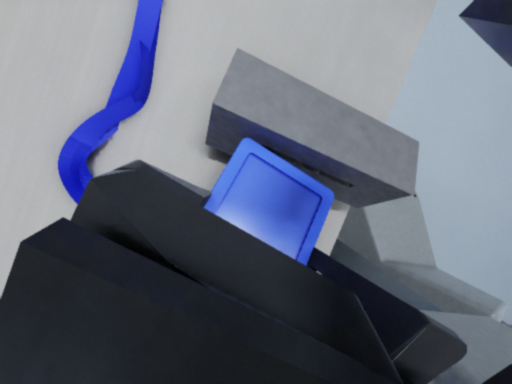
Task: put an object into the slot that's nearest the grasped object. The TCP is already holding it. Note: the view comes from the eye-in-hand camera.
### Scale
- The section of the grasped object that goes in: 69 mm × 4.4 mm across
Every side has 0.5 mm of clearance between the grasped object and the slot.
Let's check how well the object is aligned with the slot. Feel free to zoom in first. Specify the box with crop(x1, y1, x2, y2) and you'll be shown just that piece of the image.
crop(180, 20, 420, 260)
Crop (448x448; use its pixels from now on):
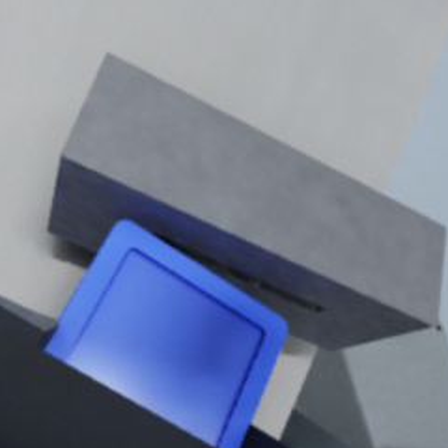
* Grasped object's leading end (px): x=207, y=272
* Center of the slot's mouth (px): x=239, y=275
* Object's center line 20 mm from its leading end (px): x=182, y=322
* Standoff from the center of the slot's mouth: 7.4 mm
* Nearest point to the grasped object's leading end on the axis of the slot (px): x=234, y=293
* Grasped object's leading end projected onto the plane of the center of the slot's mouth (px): x=212, y=253
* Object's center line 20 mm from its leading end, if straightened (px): x=191, y=326

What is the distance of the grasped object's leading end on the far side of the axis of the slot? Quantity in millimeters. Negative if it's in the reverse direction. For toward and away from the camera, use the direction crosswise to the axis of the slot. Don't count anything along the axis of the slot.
-10.6

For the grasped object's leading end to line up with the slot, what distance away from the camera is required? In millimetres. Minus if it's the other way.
10.6

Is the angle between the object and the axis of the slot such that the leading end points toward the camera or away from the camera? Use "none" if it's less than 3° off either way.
none

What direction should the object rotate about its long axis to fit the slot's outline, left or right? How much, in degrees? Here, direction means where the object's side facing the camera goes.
1° left
